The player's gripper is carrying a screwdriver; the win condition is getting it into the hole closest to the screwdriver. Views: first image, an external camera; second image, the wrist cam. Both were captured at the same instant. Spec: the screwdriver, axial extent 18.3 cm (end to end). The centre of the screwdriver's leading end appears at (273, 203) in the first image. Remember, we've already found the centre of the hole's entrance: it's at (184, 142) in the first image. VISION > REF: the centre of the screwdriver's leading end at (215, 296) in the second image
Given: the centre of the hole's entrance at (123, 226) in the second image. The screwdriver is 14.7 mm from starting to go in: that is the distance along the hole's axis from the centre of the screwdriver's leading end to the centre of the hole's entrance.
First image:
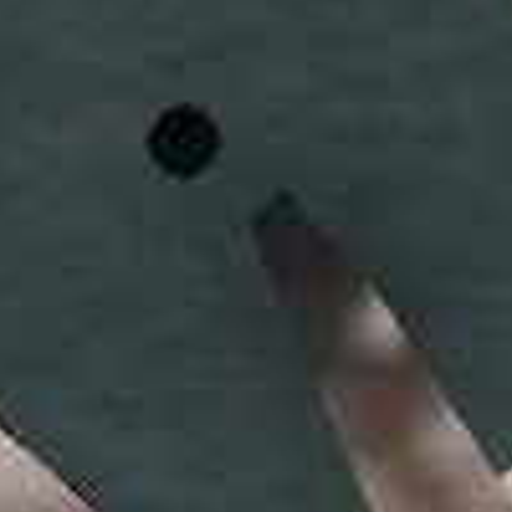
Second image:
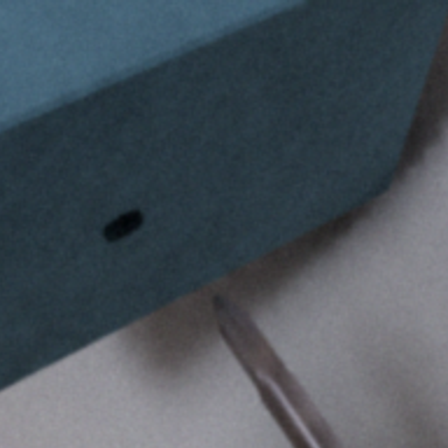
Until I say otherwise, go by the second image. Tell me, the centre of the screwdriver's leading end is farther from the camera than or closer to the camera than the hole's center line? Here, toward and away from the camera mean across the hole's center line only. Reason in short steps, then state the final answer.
The second image: leading end at (215, 296), hole at (123, 226)
The first image: leading end at (273, 203), hole at (184, 142)
Let g be the gap along the axis, d the offset away from the second image's camera, and s the offset to the right in the second image
s ≈ 4.2 mm
In the second image it looks 12.2 mm out along the axis: 0.91 g + 0.42 d - 0.01 s = 12.2
In the first image it looks 4.8 mm across the axis (right is positive): -0.78 d + 0.63 s = 4.8
Solving: g = 14.7 mm, d = -2.8 mm
Answer: Closer
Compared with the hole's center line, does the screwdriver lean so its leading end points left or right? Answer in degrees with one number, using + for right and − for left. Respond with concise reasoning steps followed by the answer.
Leading end at (215, 296)
10 mm back along its center line: (261, 363)
If it were straight, that would be at (261, 363)
The difference has a component of 0.0 px right
At about 8.4 px/mm, that's 0.0 / 8.4 = 0.0 mm
Its rear end leans asin(0.0 / 10) = 0° that way
Answer: 0
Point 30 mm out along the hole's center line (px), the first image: (227, 287)
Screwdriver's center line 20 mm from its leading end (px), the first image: (335, 316)
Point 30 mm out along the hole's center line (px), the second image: (259, 423)
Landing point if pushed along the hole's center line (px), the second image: (147, 199)
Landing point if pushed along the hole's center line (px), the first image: (246, 145)
